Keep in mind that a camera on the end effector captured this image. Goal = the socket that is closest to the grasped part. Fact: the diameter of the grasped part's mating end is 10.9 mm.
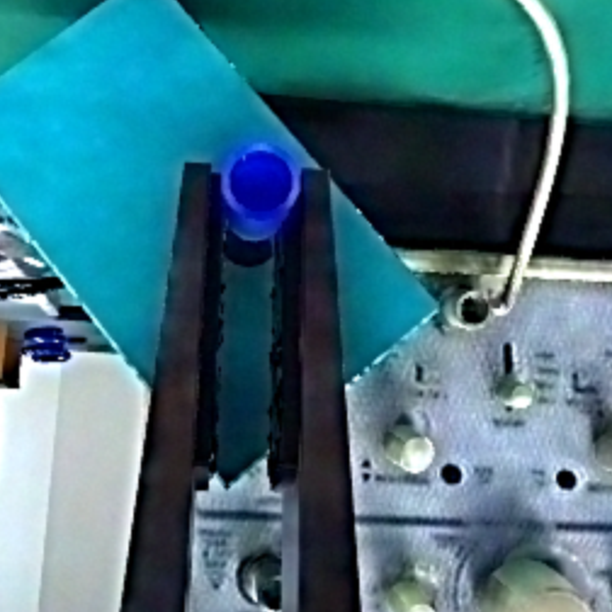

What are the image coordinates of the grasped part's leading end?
[253, 216]

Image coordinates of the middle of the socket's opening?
[248, 235]

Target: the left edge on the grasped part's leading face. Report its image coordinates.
[226, 216]

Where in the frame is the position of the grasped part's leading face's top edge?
[253, 189]

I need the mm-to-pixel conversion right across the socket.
5.3

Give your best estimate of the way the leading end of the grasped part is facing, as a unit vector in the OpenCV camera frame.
[0.01, 0.13, 0.99]

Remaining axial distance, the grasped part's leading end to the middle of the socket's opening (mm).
Can't tell exactly from nearly end-on: roughly 12 to 28 mm. A side view would settle it.

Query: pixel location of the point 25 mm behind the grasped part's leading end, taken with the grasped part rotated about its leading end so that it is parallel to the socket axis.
[264, 171]

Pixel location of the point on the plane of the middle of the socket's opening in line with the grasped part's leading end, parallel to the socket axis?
[248, 236]

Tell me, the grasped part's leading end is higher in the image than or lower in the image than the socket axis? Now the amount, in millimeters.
Lower, 0.1 mm

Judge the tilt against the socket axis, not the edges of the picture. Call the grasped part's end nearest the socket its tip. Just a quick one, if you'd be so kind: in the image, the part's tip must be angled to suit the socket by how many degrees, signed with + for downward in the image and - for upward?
+4°

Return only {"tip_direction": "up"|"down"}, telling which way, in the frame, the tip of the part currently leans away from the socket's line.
{"tip_direction": "up"}
